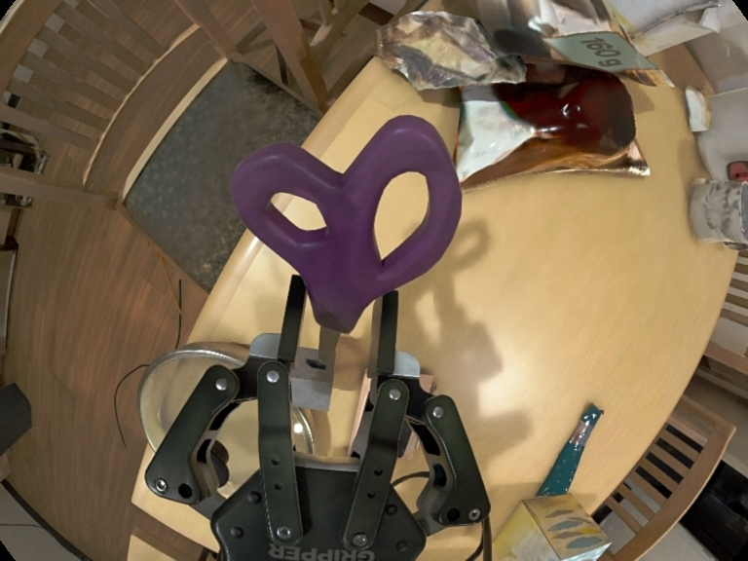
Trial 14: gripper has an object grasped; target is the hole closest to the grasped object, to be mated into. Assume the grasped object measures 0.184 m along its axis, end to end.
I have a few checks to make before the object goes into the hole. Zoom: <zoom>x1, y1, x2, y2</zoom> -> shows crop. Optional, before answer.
<zoom>280, 310, 380, 410</zoom>
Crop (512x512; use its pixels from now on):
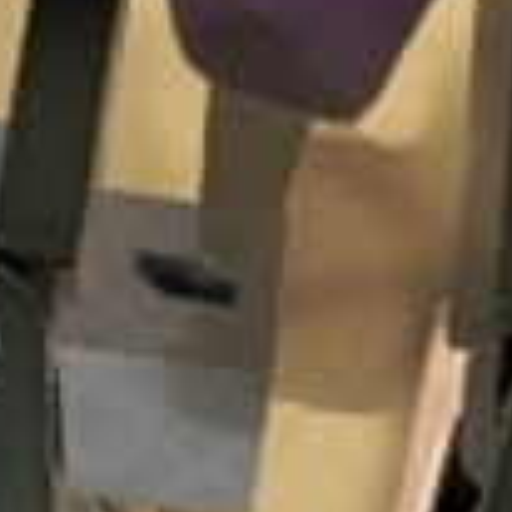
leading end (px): (229, 260)
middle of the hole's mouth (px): (186, 278)
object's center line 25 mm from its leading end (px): (238, 201)
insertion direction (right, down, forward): [-0.18, 0.75, 0.63]
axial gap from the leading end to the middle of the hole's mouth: 11.1 mm
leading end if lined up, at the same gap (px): (189, 235)
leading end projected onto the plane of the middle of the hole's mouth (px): (224, 303)
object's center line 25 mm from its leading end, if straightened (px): (240, 151)

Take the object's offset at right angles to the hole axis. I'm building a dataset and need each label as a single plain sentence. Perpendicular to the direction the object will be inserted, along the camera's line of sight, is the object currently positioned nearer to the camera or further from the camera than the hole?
It is positioned nearer to the camera.

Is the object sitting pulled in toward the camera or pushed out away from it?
Pulled in toward the camera, 3.6 mm.

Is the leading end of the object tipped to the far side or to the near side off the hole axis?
far side

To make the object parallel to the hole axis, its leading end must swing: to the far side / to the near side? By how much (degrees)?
near side, 17°
